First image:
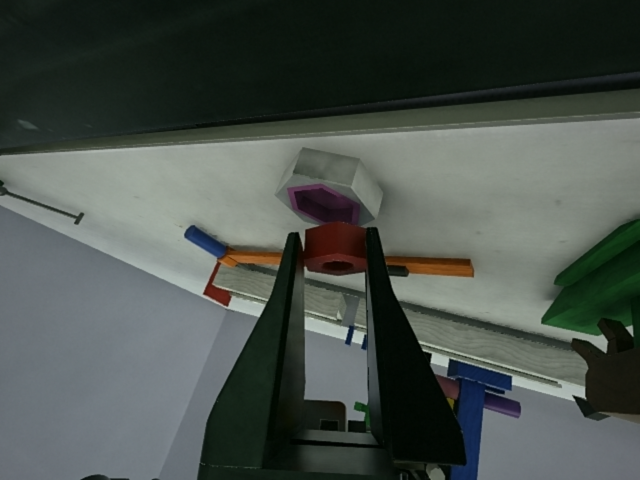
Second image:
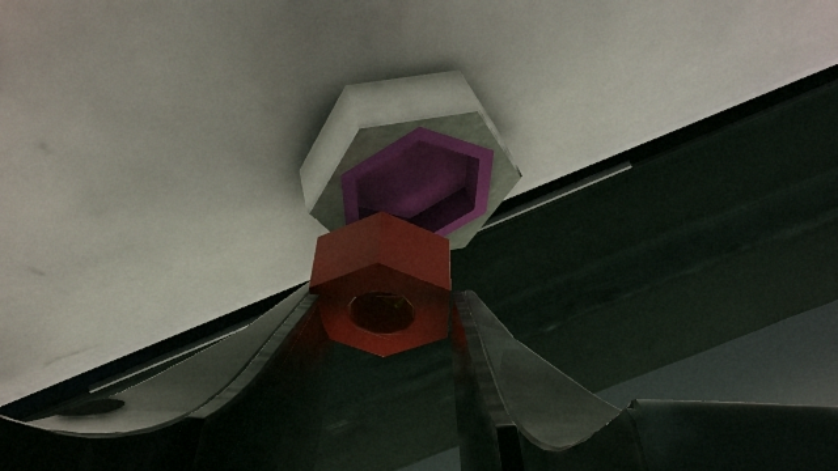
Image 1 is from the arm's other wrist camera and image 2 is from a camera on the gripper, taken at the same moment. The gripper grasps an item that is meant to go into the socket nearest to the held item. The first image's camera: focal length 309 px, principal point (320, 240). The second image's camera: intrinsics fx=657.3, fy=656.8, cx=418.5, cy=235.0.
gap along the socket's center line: 15 mm
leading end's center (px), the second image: (384, 262)
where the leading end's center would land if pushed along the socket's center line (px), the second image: (371, 215)
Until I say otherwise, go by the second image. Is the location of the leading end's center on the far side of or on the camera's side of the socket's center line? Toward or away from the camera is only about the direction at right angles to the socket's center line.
far side
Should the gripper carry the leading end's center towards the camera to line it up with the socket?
yes
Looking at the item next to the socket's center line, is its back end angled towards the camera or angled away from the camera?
towards
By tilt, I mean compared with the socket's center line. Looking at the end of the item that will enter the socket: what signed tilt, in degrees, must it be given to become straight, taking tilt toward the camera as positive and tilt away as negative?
4°
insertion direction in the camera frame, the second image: [-0.24, -0.72, 0.65]
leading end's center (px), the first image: (338, 236)
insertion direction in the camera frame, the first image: [0.29, -0.88, 0.37]
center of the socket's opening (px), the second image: (418, 195)
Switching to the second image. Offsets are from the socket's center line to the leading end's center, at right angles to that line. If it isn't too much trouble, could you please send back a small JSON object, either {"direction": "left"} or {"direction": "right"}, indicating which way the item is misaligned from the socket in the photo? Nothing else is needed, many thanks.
{"direction": "left"}
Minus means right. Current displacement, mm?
12 mm
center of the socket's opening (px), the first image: (323, 207)
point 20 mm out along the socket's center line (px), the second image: (441, 259)
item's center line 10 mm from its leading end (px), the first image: (338, 257)
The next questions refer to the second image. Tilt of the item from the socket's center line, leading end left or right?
right
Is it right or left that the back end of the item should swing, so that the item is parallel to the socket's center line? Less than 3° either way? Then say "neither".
right
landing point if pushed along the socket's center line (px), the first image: (346, 208)
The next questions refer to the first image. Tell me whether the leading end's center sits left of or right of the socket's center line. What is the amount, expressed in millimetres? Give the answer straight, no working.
right, 10 mm
